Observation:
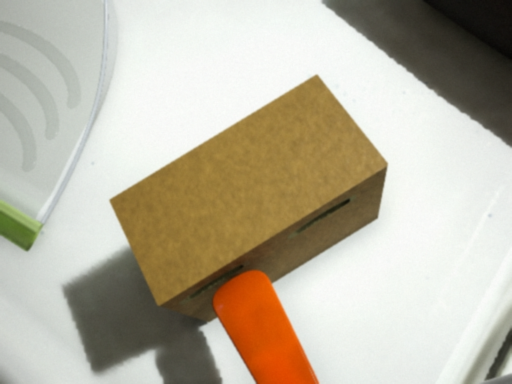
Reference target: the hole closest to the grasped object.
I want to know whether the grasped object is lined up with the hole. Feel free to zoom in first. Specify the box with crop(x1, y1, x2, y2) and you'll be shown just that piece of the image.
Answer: crop(110, 164, 330, 384)
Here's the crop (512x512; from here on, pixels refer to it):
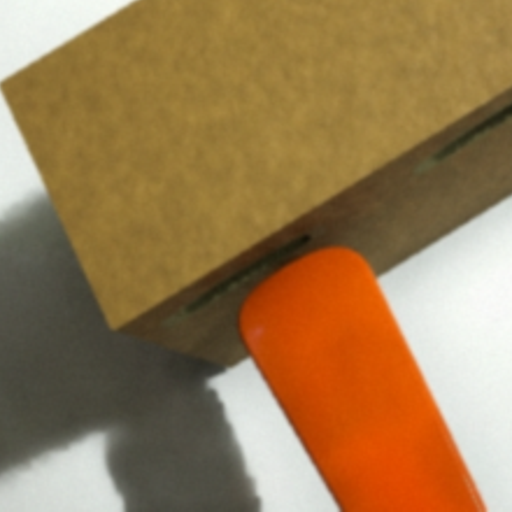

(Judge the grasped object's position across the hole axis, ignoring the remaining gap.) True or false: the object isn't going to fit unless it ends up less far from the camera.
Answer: True

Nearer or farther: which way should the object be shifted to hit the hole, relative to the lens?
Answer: Nearer

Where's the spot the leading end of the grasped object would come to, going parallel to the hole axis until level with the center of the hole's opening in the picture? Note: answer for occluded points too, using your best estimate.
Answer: (282, 259)

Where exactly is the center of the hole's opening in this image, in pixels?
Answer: (242, 275)

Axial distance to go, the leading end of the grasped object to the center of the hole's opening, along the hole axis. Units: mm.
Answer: 1.2 mm

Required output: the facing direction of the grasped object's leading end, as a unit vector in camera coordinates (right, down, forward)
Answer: [-0.47, -0.79, 0.39]

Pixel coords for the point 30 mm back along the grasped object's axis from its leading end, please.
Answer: (379, 443)

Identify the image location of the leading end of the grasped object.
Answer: (286, 266)

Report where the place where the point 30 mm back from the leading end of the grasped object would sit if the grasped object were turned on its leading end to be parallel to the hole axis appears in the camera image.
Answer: (382, 441)

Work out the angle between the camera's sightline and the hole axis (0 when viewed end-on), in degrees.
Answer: 74 deg
